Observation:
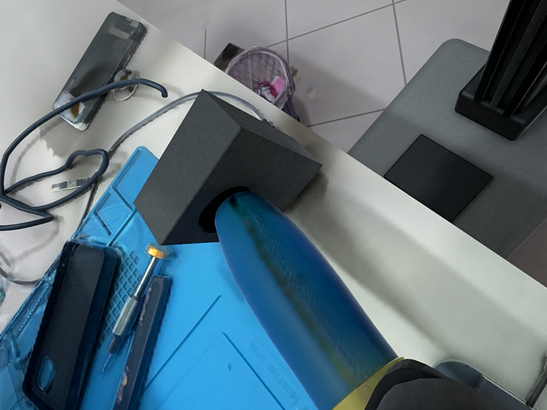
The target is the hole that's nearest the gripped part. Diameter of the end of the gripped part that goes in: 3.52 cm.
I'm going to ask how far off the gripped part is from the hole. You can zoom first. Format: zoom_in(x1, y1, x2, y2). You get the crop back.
zoom_in(160, 80, 490, 410)
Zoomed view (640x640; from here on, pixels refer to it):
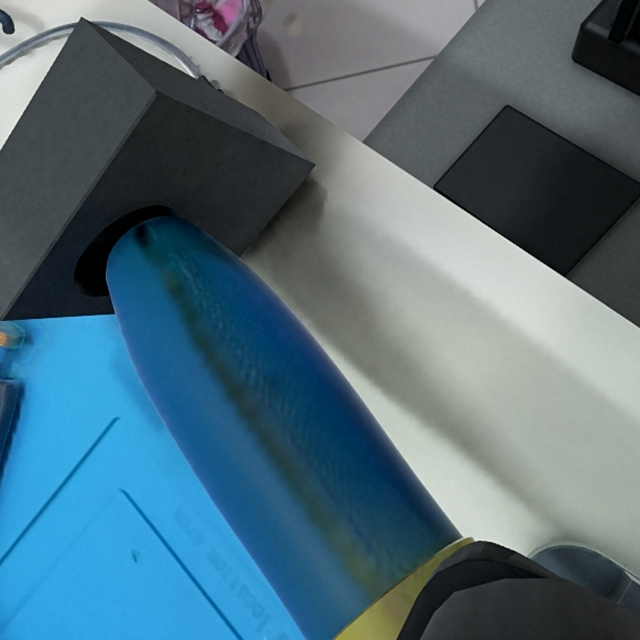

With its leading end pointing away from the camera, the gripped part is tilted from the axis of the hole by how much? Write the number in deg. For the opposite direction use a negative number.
13

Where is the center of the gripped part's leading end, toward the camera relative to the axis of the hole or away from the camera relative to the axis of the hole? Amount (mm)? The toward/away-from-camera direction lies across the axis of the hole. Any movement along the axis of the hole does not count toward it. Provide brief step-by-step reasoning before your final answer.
Leading end at (150, 253), hole at (129, 252)
Gap along the axis ≈ 3.4 mm
Pushed straight in, it lands at (144, 245)
Its miss has a component of 3.2 px away from the camera
Scale that way ≈ 1.71 px/mm
Offset = 3.2 / 1.71 = 1.9 mm
Final answer: 1.9 mm away

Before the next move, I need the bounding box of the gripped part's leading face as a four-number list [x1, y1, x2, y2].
[104, 213, 193, 290]

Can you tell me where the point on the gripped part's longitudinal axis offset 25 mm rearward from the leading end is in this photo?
(190, 310)

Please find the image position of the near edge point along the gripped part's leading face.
(129, 225)

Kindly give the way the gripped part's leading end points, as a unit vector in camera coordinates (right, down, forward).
[-0.50, -0.60, 0.62]

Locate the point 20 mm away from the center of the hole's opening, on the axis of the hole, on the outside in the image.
(168, 301)

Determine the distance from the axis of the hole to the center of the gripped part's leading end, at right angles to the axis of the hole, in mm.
5.0
